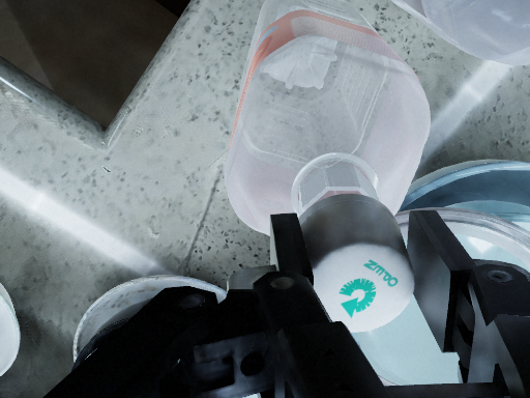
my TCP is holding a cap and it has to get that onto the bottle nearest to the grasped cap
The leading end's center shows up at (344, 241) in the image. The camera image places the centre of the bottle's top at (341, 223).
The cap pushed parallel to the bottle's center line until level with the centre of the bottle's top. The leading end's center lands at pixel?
(337, 211)
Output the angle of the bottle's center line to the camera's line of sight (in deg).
27°
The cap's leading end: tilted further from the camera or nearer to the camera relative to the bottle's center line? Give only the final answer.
Nearer
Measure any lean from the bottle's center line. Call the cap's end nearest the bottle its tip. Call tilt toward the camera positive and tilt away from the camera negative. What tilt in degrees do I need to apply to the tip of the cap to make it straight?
-5°
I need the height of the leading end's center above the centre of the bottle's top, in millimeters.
20.4 mm
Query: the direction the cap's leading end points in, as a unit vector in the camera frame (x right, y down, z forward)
[-0.04, -0.48, 0.87]
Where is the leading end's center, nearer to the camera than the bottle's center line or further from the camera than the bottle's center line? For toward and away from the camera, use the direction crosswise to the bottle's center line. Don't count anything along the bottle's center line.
Nearer
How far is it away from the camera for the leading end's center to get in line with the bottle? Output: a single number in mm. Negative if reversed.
+4.4
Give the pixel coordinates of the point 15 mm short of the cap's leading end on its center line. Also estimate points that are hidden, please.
(352, 271)
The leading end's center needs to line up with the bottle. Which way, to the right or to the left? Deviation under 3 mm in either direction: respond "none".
none
